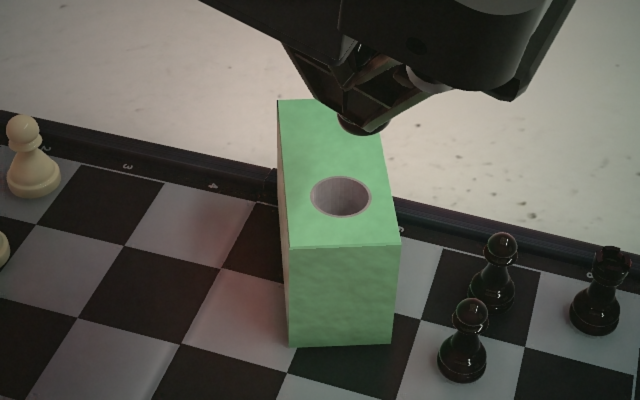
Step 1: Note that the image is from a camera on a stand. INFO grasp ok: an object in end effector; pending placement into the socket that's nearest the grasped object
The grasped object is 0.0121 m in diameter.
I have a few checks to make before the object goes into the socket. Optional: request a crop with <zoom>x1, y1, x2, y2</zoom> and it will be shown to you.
<zoom>200, 0, 560, 360</zoom>
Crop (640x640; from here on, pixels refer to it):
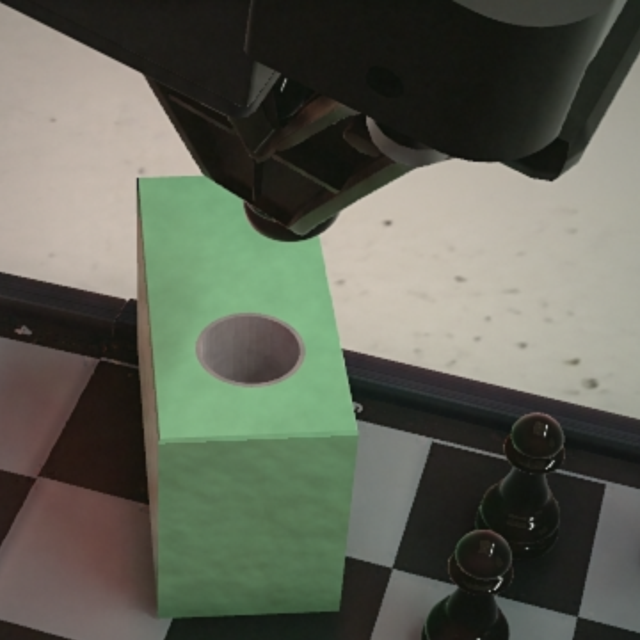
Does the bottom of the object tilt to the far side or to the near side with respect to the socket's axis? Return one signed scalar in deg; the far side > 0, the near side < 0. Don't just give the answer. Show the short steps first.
If it were straight, the object would be seen about 52° from end-on
It's seen about 41° from end-on
Its top leans 52 - 41 = 11° to the near side, so its bottom points to the far side
Final answer: 11
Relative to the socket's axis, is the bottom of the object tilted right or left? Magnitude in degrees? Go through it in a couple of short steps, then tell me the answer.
Bottom at (294, 205)
20 mm back along its center line: (273, 91)
If it were straight, that would be at (303, 67)
The difference has a component of 28.7 px left
At about 8.79 px/mm, that's 28.7 / 8.79 = 3.3 mm
Its top leans asin(3.3 / 20) = 9° that way, so its bottom points right
Final answer: 9 deg right
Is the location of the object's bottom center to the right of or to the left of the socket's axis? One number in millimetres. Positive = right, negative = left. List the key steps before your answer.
Bottom at (294, 205), socket at (250, 349)
Gap along the axis ≈ 26.9 mm
Pushed straight in, it lands at (283, 365)
Its miss has a component of 34.0 px right
Scale that way ≈ 7.52 px/mm
Offset = 34.0 / 7.52 = 4.5 mm
Final answer: 4.5
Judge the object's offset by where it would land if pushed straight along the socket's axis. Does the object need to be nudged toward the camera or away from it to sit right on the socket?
Away from it
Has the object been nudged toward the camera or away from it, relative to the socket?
Toward it
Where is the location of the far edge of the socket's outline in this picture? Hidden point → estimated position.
(252, 316)
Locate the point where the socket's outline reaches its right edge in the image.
(300, 352)
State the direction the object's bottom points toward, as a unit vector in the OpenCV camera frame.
[0.15, 0.57, 0.80]
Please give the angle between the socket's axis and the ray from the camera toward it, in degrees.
47
